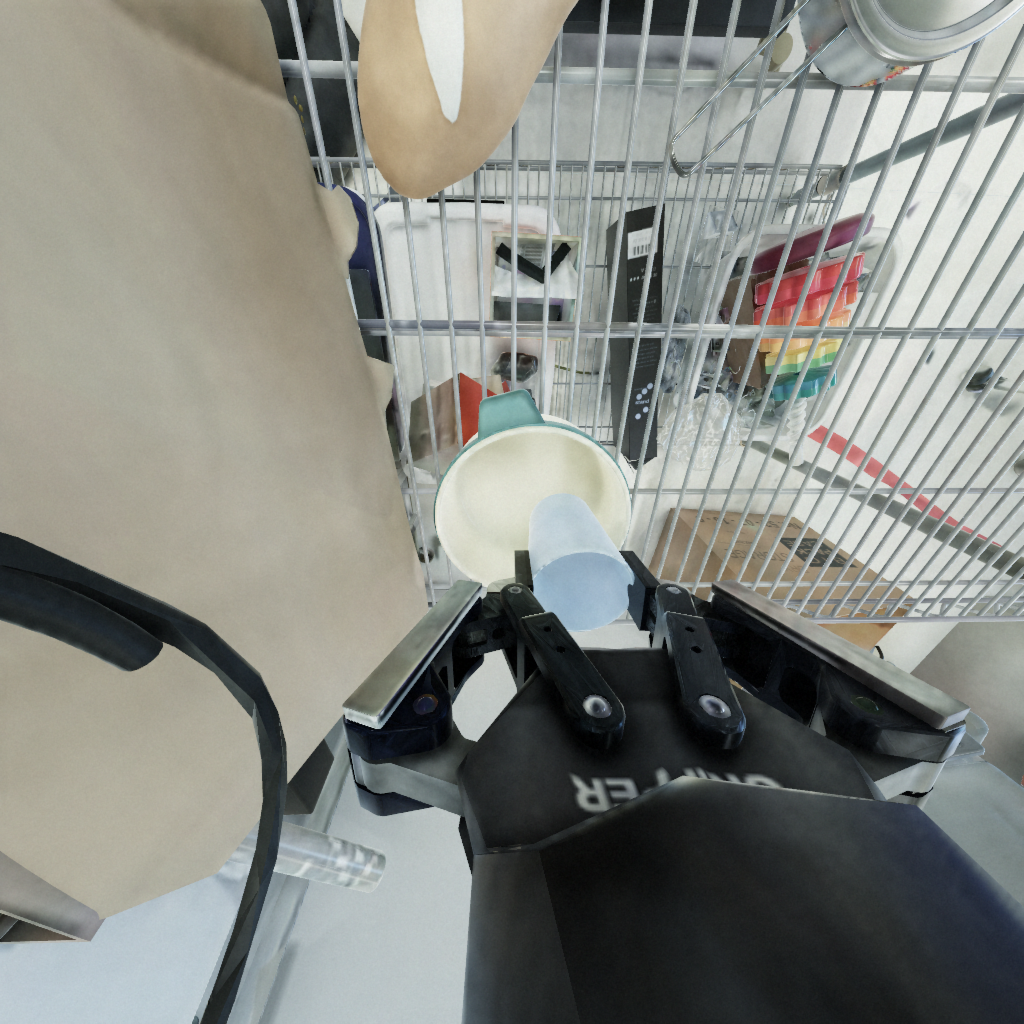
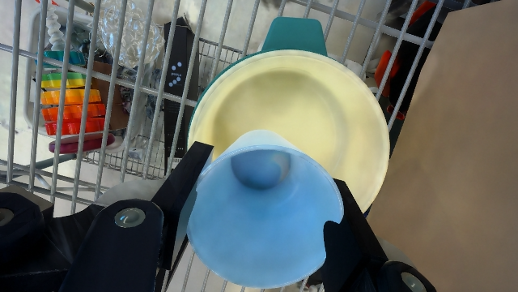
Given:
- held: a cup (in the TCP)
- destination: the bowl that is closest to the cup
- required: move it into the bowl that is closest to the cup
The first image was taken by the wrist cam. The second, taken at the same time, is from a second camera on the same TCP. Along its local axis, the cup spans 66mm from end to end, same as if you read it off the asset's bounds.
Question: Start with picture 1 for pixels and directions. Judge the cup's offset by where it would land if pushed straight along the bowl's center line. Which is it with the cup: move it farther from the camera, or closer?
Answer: Move it farther from the camera, 1.4 mm.
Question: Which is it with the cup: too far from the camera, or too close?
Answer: Too close to the camera, 1.4 mm.
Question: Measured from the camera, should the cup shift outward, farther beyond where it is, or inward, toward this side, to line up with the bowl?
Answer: Outward
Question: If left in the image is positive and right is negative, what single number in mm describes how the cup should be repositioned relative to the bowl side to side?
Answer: +17.2 mm
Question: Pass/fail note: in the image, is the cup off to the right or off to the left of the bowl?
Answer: Off to the right
